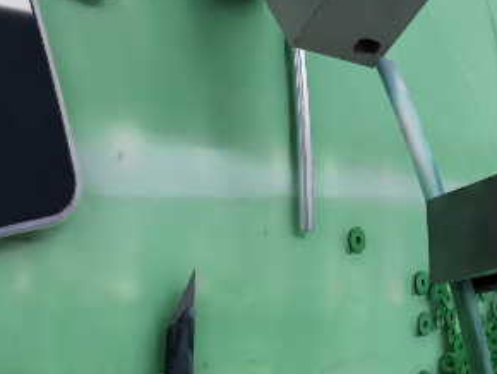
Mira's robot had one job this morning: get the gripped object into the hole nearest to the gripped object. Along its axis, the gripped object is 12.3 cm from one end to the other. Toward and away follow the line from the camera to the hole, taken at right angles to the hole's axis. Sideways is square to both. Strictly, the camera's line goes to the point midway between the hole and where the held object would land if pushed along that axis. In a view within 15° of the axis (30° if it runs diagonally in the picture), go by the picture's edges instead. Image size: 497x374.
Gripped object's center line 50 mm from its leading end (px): (436, 202)
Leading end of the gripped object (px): (384, 62)
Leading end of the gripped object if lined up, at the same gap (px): (375, 62)
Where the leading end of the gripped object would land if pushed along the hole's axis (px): (376, 47)
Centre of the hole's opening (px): (366, 47)
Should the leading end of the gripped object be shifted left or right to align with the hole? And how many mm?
Left, 3 mm
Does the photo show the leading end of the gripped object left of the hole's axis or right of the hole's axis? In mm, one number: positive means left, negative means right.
-3
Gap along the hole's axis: 6 mm
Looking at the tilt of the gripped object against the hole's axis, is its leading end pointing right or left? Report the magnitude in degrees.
Right, 6 degrees
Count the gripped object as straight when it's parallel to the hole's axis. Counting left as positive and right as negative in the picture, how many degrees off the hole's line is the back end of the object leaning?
6°
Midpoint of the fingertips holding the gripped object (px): (451, 247)
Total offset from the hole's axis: 4 mm
